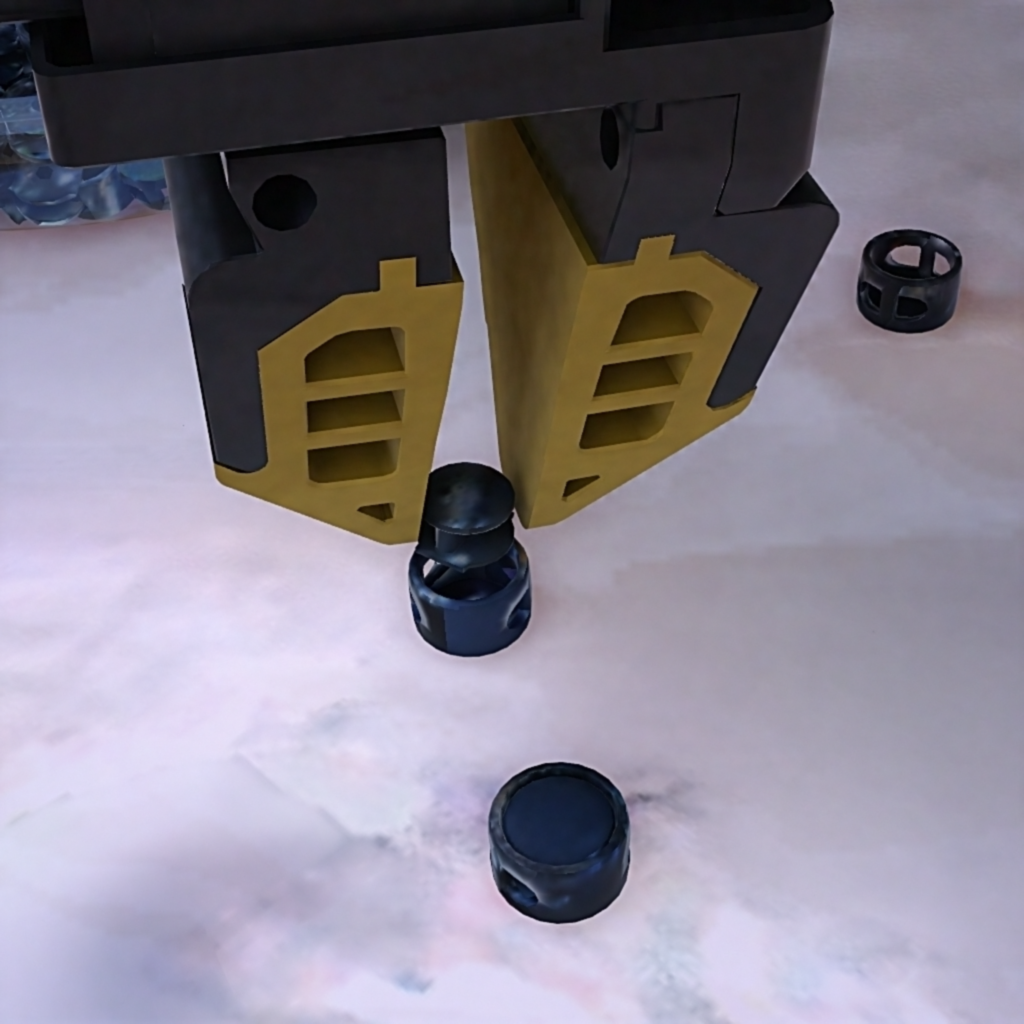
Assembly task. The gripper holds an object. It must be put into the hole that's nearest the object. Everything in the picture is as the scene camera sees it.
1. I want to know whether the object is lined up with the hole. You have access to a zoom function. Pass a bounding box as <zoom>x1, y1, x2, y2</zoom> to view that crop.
<zoom>370, 420, 590, 640</zoom>
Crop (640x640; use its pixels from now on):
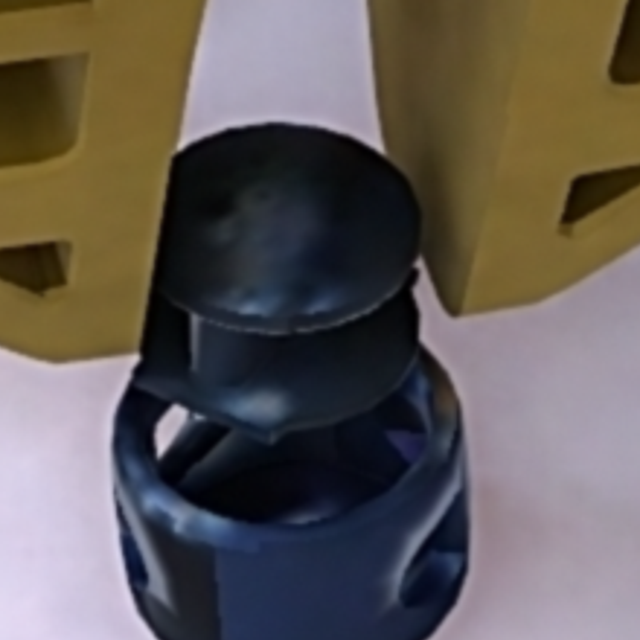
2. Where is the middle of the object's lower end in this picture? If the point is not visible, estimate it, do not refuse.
(277, 335)
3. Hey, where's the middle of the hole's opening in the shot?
(285, 415)
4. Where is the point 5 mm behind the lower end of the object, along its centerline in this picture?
(277, 254)
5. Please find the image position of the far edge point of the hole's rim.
(277, 316)
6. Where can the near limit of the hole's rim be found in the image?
(295, 520)
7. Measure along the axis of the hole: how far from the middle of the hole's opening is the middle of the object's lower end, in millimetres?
2.2 mm
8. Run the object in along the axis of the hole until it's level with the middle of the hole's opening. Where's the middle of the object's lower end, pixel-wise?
(280, 369)
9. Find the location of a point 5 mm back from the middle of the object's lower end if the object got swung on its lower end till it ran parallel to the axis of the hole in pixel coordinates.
(270, 256)
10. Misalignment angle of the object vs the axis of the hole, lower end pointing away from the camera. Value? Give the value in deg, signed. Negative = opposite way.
-1
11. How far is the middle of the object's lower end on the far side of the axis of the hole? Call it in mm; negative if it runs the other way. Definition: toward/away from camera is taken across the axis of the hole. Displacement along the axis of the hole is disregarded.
3.1
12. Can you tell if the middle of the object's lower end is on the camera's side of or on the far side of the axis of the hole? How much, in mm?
3.1 mm to the far side
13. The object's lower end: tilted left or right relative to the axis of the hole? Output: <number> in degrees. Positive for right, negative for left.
-4
